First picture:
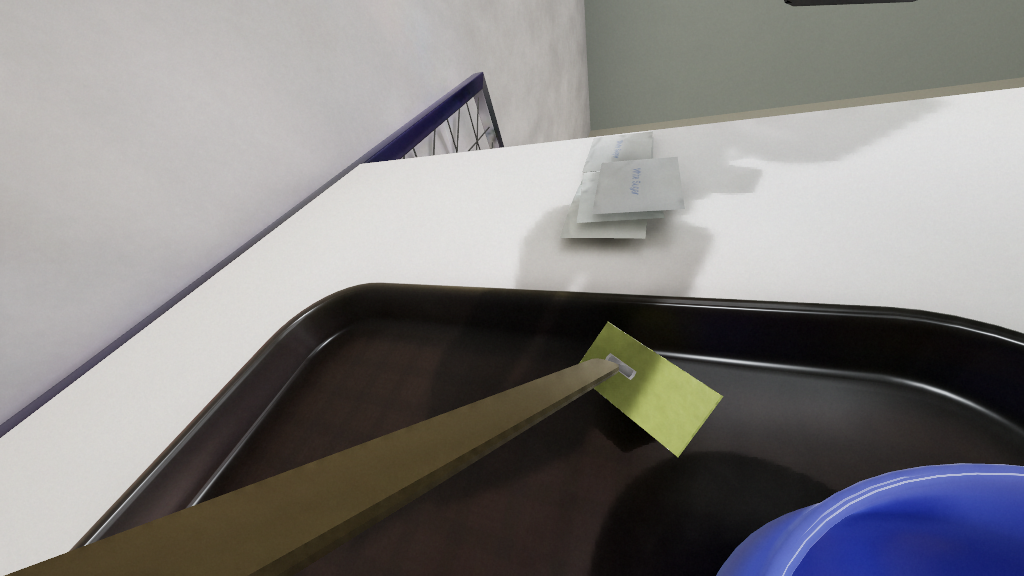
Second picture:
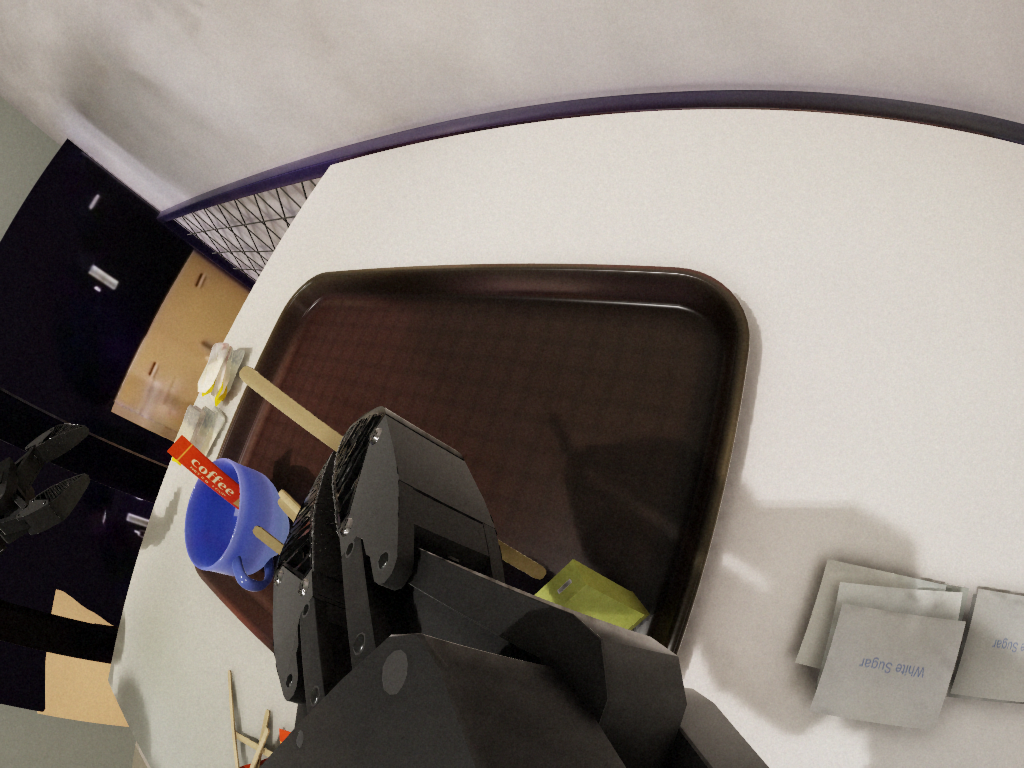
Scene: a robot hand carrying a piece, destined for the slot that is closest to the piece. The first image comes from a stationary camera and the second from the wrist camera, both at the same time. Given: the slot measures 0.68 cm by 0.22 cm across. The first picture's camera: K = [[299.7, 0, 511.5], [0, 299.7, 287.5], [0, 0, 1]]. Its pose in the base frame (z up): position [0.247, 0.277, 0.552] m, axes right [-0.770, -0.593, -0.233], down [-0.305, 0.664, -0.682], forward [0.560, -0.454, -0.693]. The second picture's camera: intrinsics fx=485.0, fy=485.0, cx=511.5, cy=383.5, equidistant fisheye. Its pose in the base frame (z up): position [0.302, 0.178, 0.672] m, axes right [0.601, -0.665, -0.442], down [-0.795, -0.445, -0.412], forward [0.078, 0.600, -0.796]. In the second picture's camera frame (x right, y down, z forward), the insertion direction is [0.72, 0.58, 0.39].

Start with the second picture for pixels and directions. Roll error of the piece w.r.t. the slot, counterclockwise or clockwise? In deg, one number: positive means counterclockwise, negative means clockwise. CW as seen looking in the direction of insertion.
20
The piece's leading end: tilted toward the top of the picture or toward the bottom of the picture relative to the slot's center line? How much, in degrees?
1 deg down
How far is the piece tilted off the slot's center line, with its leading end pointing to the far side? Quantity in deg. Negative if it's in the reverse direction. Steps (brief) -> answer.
Leading end at (544, 575)
50 mm back along its center line: (441, 512)
If it were straight, that would be at (446, 520)
The difference has a component of 10.7 px to the far side
At about 1.18 px/mm, that's 10.7 / 1.18 = 9.1 mm
Its rear end leans asin(9.1 / 50) = 10° that way, so its leading end points to the near side
Answer: -10
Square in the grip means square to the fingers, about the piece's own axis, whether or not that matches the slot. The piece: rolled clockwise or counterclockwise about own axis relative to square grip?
counterclockwise
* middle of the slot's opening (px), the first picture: (620, 366)
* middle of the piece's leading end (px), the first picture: (608, 363)
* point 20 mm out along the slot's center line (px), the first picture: (600, 362)
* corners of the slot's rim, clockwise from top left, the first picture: (611, 354), (634, 371), (629, 378), (606, 361)
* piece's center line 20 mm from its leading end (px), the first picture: (575, 379)
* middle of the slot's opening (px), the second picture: (564, 586)
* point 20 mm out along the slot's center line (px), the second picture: (531, 568)
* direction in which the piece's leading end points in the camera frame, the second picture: [0.78, 0.59, 0.21]
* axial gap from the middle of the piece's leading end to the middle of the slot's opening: 12.4 mm
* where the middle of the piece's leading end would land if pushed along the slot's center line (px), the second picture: (564, 586)
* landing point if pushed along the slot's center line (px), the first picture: (619, 366)
